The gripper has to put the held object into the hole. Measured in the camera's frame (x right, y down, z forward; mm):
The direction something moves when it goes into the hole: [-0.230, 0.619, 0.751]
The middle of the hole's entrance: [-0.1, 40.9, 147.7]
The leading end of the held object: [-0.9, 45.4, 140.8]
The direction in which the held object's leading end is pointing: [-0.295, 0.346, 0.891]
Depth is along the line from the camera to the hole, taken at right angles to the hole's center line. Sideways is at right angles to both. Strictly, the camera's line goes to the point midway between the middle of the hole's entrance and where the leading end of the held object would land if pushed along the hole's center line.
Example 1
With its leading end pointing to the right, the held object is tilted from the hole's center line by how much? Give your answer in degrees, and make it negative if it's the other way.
-12.2

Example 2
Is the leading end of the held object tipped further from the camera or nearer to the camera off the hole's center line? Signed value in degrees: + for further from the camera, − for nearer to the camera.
13.4

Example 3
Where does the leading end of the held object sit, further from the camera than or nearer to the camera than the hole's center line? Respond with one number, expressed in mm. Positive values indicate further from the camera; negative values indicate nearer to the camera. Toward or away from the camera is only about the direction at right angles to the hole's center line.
-7.5
